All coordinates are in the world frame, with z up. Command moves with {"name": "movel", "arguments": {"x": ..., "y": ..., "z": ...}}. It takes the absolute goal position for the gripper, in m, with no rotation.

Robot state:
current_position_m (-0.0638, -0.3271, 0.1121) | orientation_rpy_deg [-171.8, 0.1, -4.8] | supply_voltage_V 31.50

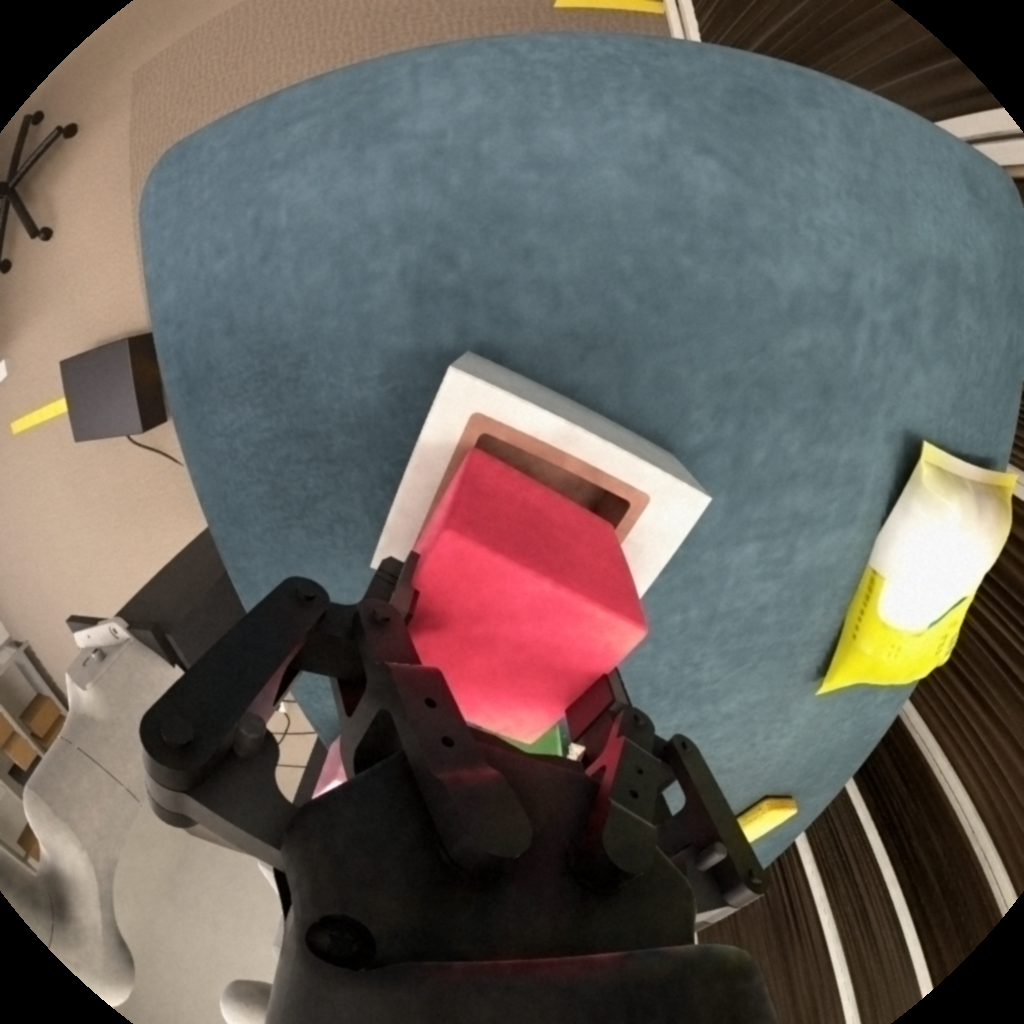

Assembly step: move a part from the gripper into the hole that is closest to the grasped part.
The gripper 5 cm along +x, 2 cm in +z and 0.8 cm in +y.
{"name": "movel", "arguments": {"x": -0.0138, "y": -0.3191, "z": 0.1321}}

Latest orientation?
[-171.8, 0.1, -4.8]

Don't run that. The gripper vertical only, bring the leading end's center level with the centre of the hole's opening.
{"name": "movel", "arguments": {"x": -0.0638, "y": -0.3271, "z": 0.1098}}
